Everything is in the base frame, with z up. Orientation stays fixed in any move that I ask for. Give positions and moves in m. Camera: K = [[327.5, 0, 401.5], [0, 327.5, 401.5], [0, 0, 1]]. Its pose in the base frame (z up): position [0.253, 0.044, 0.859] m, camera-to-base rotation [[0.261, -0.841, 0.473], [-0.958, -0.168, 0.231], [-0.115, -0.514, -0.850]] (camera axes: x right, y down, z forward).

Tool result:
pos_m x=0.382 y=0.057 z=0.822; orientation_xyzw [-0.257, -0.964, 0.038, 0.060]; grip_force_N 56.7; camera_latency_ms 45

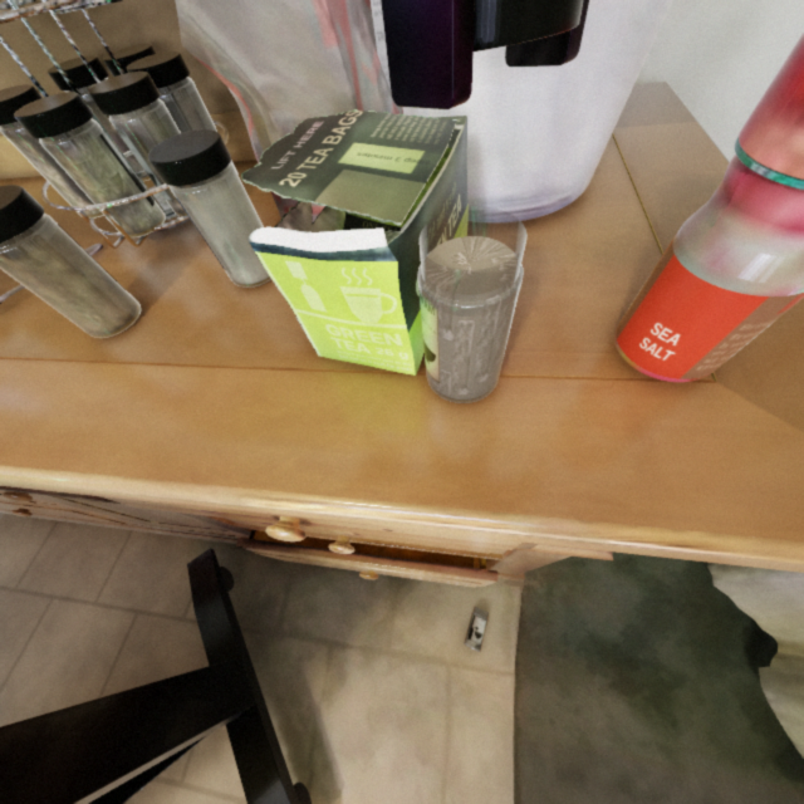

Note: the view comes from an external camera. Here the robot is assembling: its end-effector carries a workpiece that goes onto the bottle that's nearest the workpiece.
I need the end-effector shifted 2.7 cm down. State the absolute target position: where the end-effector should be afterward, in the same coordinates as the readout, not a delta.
x=0.382 y=0.057 z=0.795
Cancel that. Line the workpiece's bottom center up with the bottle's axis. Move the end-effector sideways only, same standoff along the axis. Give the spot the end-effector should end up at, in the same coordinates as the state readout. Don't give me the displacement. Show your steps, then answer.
Now at x=0.382 y=0.057 z=0.822
Move by x=-0.013 y=-0.001 z=0.000
x: 0.382 - 0.013 = 0.369
y: 0.057 - 0.001 = 0.056
z: 0.822 + 0.000 = 0.822
Answer: x=0.369 y=0.056 z=0.822
